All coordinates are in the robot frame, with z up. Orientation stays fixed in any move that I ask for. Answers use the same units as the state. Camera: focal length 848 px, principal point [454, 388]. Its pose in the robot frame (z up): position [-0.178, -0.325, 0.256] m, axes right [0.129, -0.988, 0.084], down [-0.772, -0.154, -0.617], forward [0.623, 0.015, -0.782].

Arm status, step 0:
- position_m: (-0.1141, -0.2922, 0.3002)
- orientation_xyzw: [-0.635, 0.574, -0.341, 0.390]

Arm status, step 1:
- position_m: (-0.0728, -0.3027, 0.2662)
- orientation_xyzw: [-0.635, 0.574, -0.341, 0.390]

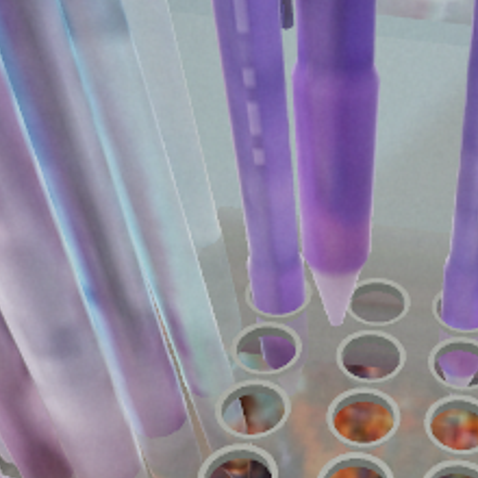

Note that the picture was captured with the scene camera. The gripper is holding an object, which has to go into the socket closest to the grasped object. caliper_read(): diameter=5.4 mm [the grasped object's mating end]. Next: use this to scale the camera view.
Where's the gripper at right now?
(-0.0728, -0.3027, 0.2662)
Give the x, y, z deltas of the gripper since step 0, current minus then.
(0.0413, -0.0105, -0.0340)
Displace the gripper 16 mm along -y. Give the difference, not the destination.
(0.0000, -0.0160, 0.0000)
